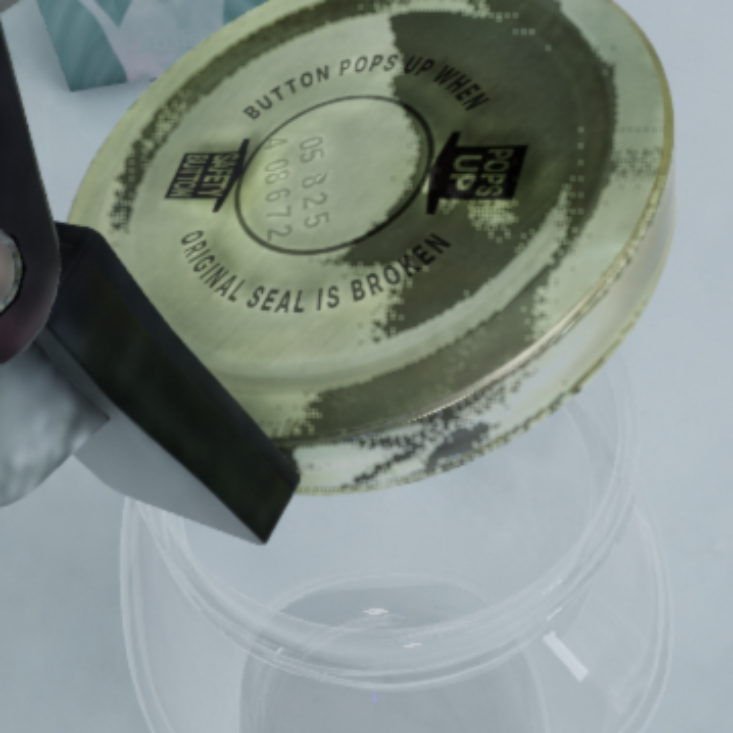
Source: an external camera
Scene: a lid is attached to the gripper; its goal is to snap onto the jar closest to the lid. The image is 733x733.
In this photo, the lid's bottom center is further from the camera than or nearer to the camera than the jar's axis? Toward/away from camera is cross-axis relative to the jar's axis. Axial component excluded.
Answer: Further
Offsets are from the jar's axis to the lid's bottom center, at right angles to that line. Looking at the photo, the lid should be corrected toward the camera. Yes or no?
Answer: Yes
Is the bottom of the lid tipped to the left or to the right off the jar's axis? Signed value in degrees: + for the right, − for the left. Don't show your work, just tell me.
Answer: +14
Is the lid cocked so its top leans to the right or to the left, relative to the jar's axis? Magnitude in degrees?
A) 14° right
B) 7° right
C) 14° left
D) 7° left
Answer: C
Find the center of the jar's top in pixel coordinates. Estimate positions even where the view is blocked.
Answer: (374, 403)
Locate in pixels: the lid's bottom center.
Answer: (361, 232)
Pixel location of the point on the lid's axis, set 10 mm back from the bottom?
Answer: (333, 170)
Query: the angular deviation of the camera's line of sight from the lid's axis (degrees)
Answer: 45
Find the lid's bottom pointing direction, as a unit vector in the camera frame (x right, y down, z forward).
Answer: [0.36, 0.49, 0.80]
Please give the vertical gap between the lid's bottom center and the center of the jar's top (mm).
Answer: 15.3
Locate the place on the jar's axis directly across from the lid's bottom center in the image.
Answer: (370, 324)
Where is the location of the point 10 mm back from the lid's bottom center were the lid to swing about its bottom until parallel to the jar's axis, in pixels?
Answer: (357, 165)
